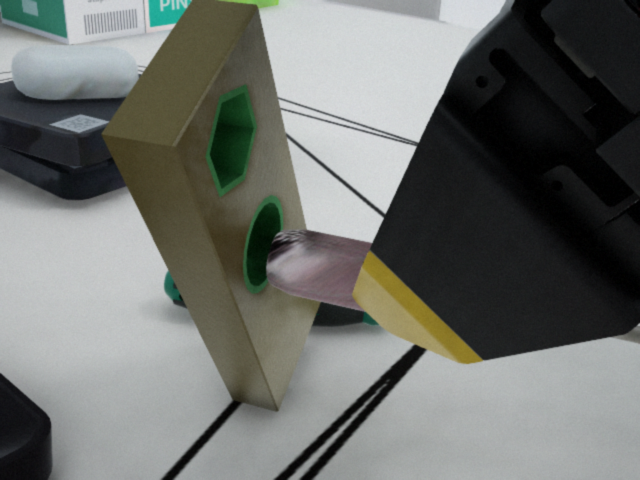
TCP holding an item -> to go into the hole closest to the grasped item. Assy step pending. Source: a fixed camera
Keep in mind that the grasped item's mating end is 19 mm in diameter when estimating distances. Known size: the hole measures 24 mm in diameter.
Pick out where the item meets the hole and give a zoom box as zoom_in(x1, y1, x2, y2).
zoom_in(200, 140, 400, 340)
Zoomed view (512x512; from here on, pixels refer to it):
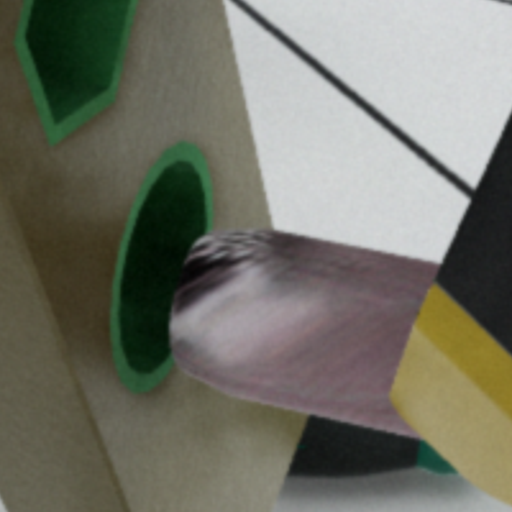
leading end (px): (185, 298)
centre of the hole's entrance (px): (164, 267)
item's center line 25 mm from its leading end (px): (398, 343)
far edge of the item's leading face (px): (205, 301)
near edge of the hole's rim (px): (124, 258)
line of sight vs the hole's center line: 69.4°
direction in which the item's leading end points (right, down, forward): [-0.95, -0.19, 0.25]
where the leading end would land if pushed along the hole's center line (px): (172, 295)

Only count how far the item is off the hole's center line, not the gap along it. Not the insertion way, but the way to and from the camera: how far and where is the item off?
4.3 mm too far from the camera

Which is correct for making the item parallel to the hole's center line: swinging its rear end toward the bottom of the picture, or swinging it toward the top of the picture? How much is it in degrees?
up, 0.1°

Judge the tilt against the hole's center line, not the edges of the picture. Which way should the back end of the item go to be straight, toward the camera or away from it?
Toward the camera, by 1.8°.

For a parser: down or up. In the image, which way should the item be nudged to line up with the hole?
up
